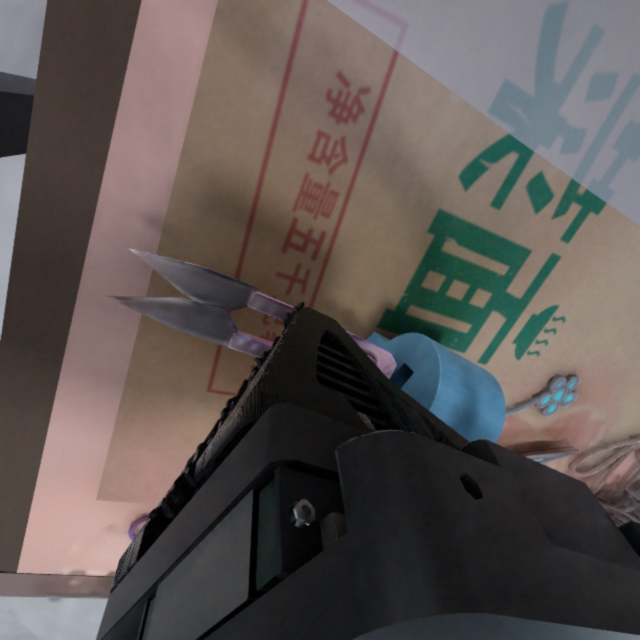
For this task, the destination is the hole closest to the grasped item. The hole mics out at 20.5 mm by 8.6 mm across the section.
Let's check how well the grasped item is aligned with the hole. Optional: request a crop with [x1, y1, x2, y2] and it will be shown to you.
[230, 200, 480, 450]
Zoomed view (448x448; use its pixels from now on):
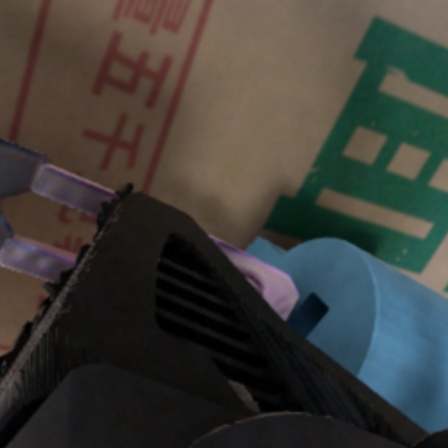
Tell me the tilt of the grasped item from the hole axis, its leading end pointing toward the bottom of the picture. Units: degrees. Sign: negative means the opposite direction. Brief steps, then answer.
Leading end at [281, 308]
50 mm back along its center line: [105, 243]
If it were straight, that would be at [104, 223]
The difference has a component of 17.4 px toward the bottom of the picture
At about 4.87 px/mm, that's 17.4 / 4.87 = 3.6 mm
Its tail end leans asin(3.6 / 50) = 4° that way, so its leading end points toward the top of the picture
So: -4
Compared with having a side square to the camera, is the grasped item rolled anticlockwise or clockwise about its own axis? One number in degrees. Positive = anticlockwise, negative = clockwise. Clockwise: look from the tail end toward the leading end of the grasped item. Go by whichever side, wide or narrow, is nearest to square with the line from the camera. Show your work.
Across its leading end, its midline runs from [269, 329] to [293, 286]
Square to the camera, that would run from [272, 332] to [289, 283]
So it's rolled about 15° clockwise
So: -15
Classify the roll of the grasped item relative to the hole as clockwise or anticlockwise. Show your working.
Across its leading end, its midline runs from [269, 329] to [293, 286]
Matched to the hole, that would run from [266, 326] to [296, 288]
So it's rolled about 11° anticlockwise
So: anticlockwise
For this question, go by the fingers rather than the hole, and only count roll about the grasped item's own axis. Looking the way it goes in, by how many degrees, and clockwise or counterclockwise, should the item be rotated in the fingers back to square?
It should be rotated 20° clockwise back to square.
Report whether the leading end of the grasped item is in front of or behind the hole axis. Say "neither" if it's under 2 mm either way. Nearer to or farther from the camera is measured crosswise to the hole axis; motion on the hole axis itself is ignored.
behind
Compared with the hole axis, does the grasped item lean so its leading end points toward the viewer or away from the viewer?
away
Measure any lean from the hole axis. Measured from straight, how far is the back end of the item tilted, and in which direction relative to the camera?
5°, toward the camera
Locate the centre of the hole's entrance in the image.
[295, 330]
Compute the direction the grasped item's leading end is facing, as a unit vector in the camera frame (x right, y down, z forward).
[0.81, 0.33, 0.49]
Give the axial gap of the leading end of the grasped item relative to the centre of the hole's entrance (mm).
3.7
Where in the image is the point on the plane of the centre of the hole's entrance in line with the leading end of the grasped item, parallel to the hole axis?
[292, 313]
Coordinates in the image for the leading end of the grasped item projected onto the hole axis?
[284, 325]
